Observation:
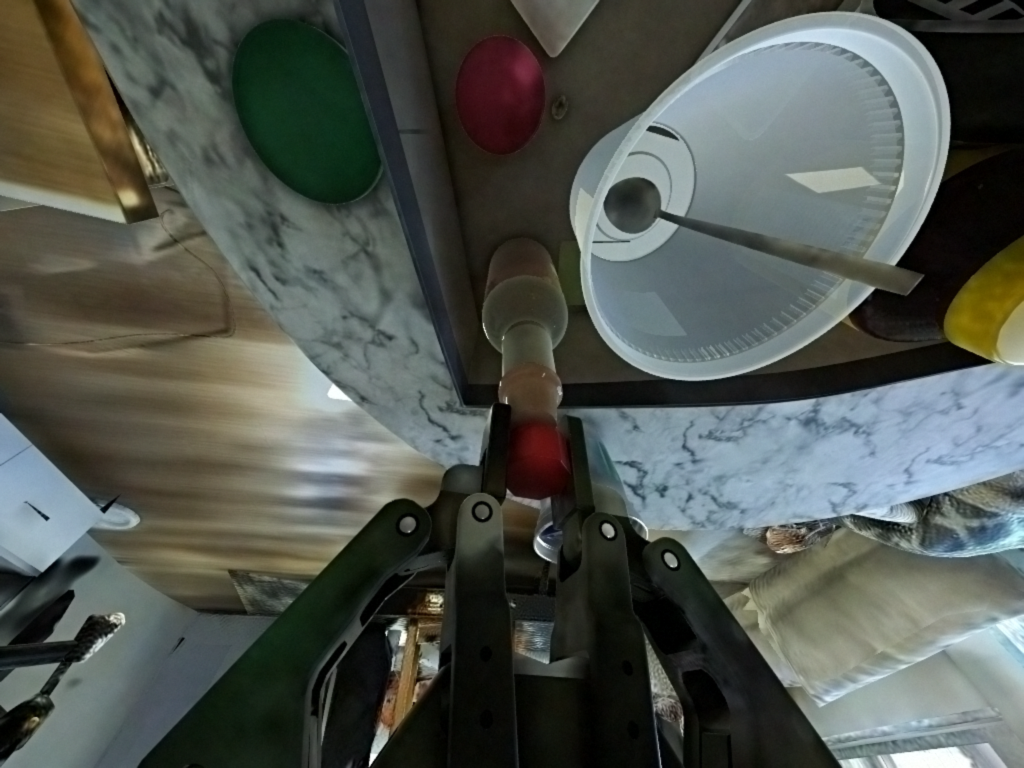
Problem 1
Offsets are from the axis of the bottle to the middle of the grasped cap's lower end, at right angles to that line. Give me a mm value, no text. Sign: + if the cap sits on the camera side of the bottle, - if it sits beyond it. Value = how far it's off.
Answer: -7.6
